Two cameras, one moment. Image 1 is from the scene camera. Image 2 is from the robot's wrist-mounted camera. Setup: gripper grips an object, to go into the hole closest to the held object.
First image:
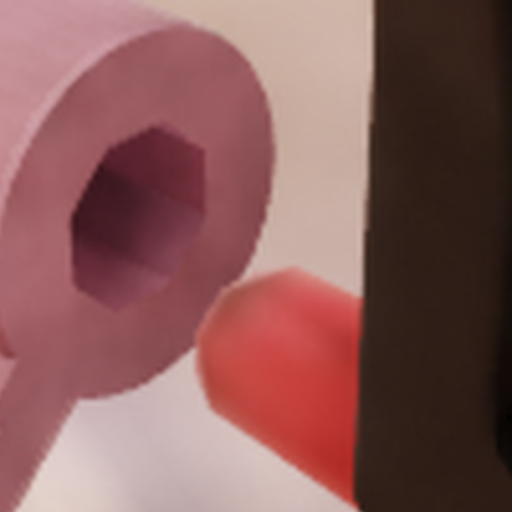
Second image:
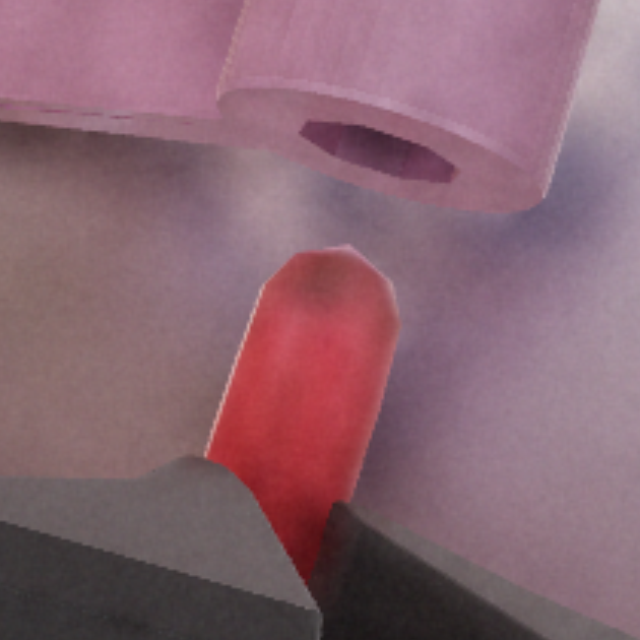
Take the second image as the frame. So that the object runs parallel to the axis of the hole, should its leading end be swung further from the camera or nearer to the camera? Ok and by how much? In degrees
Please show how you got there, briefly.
Leading end at [348, 243]
10 mm back along its center line: [304, 392]
If it were straight, that would be at [304, 390]
The difference has a component of 3.1 px further from the camera
At about 2.38 px/mm, that's 3.1 / 2.38 = 1.3 mm
Its rear end leans asin(1.3 / 10) = 7° that way, so its leading end points nearer to the camera
=> 7 degrees further
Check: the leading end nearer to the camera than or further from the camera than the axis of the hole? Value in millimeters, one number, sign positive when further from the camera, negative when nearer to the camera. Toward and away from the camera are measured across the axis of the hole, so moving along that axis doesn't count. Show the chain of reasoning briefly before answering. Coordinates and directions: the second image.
The second image: leading end at [348, 243], hole at [379, 152]
The first image: leading end at [213, 312], hole at [139, 217]
Let g be the gap along the axis, d the offset away from the second image's camera, and s the offset to the right in the second image
s ≈ -0.2 mm
In the second image it looks 6.2 mm out along the axis: 0.97 g + 0.24 d = 6.2
In the first image it looks 3.0 mm across the axis (down is positive): 0.7 d - 0.72 s = 3.0
Solving: g = 5.4 mm, d = 4.1 mm
=> 4.1
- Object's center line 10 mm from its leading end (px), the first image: [347, 396]
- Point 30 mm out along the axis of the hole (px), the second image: [244, 606]
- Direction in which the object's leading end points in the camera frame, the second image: [0.27, -0.96, 0.07]
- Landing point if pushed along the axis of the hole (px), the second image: [371, 165]
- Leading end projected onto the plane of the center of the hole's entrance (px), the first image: [145, 278]
